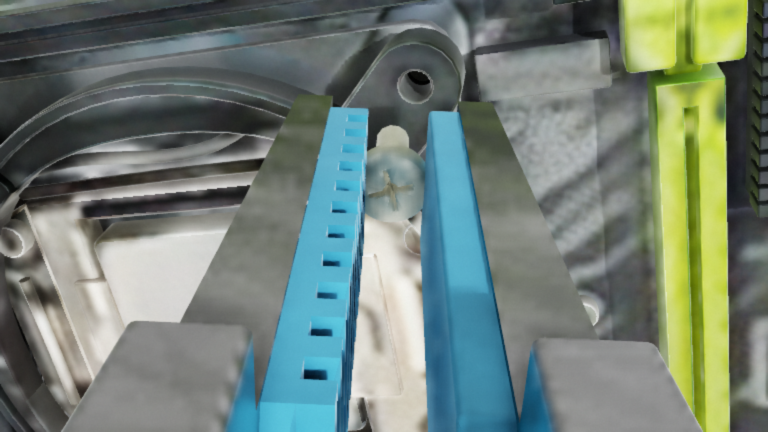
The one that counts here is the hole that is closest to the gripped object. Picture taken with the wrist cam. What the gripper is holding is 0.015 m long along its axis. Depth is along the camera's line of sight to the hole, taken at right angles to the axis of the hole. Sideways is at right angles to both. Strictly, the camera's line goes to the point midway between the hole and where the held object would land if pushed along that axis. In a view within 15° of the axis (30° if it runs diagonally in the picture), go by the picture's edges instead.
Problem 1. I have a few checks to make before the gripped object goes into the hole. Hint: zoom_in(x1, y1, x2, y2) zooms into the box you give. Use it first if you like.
zoom_in(300, 30, 500, 230)
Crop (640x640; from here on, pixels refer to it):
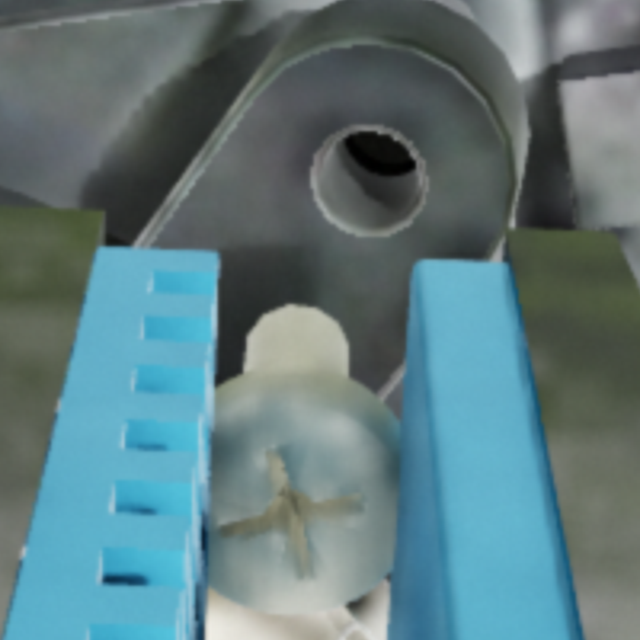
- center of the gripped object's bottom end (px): (297, 350)
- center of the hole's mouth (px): (369, 181)
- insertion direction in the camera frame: [0.16, -0.45, 0.88]
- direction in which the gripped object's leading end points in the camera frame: [0.02, -0.44, 0.90]
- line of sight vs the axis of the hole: 19 deg
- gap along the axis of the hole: 8 mm
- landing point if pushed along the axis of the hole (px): (326, 276)
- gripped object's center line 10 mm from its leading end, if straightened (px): (254, 454)

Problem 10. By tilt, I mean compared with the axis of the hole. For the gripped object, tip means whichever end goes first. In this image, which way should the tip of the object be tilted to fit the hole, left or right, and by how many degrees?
Right, 7 degrees

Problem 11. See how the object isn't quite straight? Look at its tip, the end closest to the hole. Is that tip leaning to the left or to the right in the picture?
Left

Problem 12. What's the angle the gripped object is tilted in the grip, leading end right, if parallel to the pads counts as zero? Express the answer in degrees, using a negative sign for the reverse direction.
0

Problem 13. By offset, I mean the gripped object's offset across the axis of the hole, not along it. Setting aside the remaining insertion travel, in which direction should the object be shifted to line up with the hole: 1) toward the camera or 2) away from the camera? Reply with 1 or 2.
1

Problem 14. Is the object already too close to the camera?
No

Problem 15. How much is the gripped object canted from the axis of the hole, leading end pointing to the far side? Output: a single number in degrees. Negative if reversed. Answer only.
3

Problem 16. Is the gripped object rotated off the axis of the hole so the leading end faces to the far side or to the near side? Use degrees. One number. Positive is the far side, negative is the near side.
3
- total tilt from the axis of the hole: 8 deg
